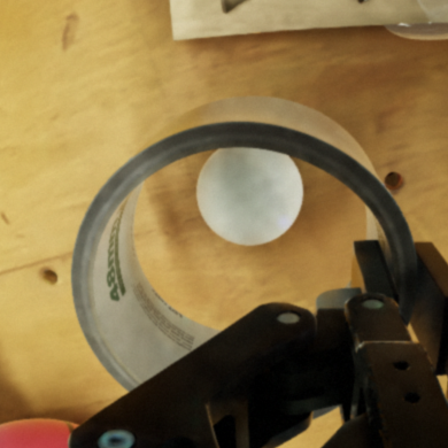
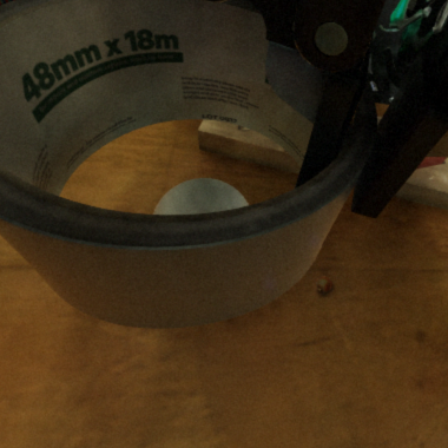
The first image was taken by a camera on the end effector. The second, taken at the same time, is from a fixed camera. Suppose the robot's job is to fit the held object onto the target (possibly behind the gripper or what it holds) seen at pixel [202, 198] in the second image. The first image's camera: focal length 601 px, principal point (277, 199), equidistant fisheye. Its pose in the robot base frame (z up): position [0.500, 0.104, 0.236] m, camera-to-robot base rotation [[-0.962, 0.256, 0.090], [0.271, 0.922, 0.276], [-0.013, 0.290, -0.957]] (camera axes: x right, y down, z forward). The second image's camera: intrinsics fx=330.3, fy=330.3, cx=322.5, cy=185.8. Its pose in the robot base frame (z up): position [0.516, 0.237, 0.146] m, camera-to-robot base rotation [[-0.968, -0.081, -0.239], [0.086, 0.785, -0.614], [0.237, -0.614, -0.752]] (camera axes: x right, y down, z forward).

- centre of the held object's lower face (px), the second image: (198, 193)
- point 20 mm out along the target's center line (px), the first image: (242, 227)
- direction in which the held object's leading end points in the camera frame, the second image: [-0.24, 0.61, 0.75]
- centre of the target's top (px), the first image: (246, 207)
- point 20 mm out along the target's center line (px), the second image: (200, 162)
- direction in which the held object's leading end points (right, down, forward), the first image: [0.01, -0.29, 0.96]
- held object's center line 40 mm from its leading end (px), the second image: (191, 98)
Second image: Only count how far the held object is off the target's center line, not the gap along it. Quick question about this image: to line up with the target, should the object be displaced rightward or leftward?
It should be displaced rightward.
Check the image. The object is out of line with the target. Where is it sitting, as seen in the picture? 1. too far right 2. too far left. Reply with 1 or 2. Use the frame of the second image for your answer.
2
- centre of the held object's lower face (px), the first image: (247, 229)
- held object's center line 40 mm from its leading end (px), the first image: (238, 280)
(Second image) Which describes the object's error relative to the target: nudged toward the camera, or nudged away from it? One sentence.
It's nudged toward the camera.
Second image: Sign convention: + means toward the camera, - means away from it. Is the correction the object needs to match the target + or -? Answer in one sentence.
The correction is -.
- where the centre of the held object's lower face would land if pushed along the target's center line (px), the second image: (199, 208)
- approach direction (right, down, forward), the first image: [0.01, -0.29, 0.96]
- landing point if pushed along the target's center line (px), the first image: (249, 220)
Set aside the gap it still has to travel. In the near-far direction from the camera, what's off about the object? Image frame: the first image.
It's too far from the camera.
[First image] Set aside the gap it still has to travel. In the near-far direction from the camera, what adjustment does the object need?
Move it nearer the camera.
